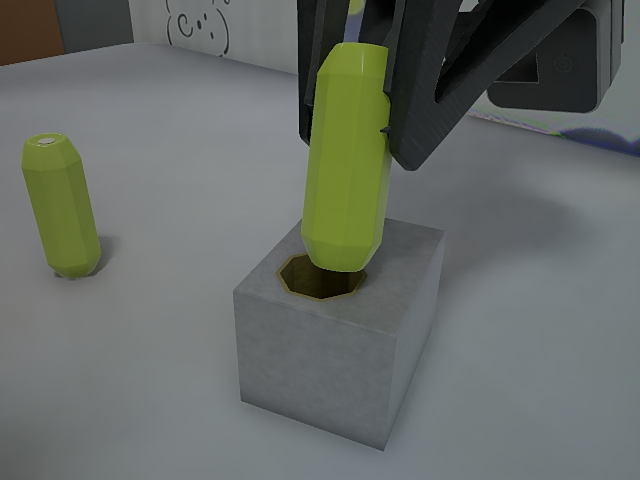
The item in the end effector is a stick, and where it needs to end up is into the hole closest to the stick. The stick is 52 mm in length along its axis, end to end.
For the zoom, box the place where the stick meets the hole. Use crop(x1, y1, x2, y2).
crop(110, 0, 500, 390)
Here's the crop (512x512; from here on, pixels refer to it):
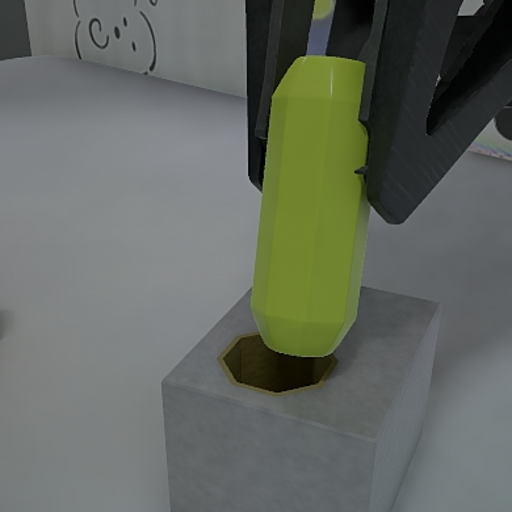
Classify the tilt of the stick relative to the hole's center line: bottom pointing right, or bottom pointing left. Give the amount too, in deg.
4 degrees left
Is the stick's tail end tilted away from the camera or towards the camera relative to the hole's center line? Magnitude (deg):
20 degrees away
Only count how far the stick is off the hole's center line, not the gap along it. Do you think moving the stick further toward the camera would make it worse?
Yes
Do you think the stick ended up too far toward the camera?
Yes
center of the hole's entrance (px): x=277, y=359
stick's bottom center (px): x=299, y=348
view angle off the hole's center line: 56 degrees
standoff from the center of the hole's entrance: 5.1 mm
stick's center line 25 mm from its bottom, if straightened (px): x=304, y=227
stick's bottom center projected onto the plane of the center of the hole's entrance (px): x=298, y=370
